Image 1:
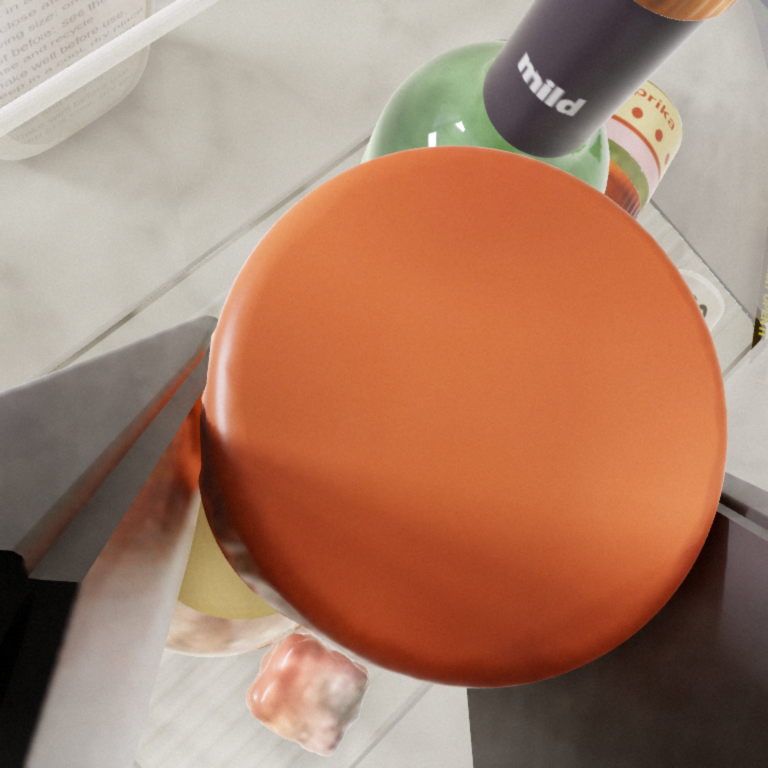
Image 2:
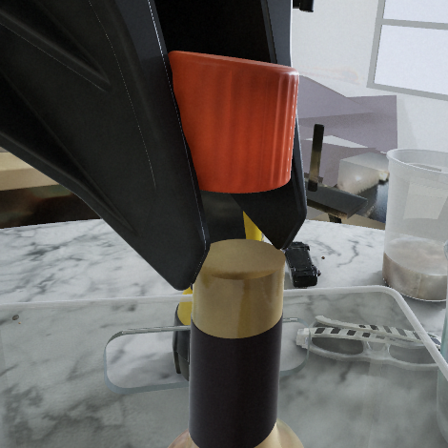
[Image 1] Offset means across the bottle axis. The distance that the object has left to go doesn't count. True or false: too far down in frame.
False
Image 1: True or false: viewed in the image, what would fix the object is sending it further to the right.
False
